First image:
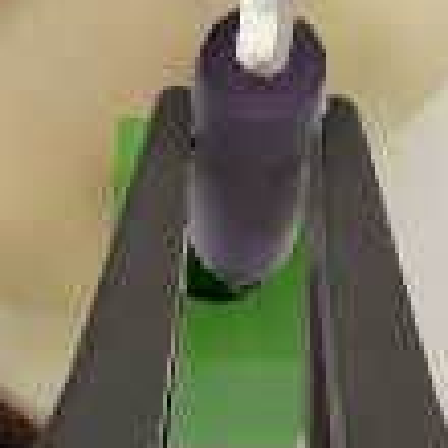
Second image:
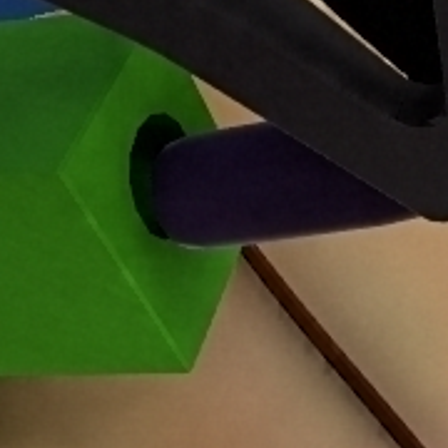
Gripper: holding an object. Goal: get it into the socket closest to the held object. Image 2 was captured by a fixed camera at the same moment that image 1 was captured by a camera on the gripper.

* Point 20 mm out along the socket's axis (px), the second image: (327, 166)
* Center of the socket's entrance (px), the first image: (216, 249)
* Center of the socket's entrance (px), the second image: (164, 176)
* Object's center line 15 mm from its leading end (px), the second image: (292, 179)
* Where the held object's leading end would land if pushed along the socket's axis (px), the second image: (155, 196)
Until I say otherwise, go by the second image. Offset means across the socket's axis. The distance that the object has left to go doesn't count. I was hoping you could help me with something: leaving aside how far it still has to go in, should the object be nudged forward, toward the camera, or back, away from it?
back
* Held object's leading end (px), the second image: (173, 195)
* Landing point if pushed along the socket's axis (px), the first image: (240, 248)
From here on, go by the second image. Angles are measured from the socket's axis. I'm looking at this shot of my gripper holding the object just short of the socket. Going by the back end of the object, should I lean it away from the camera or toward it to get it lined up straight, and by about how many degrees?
Away from the camera, 3°
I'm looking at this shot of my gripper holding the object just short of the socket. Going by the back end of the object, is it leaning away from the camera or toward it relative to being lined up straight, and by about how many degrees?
Toward the camera, 3°
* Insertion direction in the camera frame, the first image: [0.00, 0.58, 0.81]
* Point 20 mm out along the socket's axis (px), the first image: (221, 179)
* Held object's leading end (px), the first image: (241, 241)
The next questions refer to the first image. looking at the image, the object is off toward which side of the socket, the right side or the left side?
the right side
